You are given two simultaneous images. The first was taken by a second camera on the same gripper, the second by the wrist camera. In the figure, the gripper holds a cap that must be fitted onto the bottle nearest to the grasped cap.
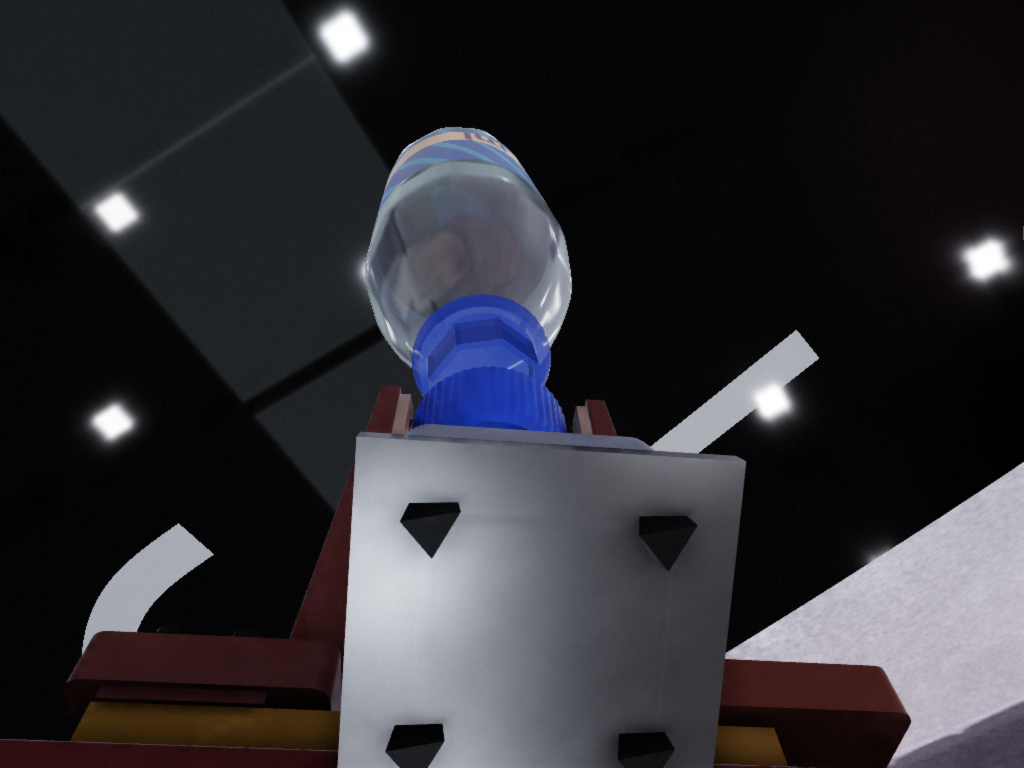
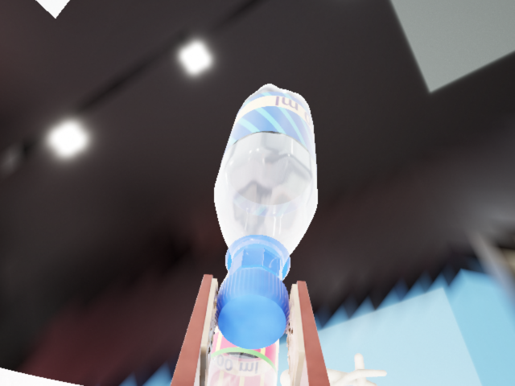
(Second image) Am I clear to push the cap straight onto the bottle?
No. Tilt the cap's tail end 3° left and 7° away from the camera, pivoting on its leading end. Shift the cap 3.0 mm away from the camera. Then push it straight on.
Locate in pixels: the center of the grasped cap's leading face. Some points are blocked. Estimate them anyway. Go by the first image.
[489, 432]
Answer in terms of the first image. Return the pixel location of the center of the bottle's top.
[486, 392]
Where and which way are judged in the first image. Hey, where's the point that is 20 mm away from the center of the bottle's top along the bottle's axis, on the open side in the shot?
[493, 438]
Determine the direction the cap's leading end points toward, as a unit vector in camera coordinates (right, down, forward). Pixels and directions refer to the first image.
[-0.03, -0.52, 0.85]
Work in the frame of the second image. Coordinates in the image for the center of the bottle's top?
[254, 285]
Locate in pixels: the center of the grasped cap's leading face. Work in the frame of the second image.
[253, 298]
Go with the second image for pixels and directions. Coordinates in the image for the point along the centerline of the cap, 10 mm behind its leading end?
[252, 313]
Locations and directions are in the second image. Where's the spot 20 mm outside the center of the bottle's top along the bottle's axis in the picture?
[251, 317]
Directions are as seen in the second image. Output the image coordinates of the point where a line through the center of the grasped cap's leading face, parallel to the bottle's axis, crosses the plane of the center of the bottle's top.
[255, 280]
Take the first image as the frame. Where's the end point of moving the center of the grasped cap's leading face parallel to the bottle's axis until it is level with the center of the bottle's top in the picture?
[485, 405]
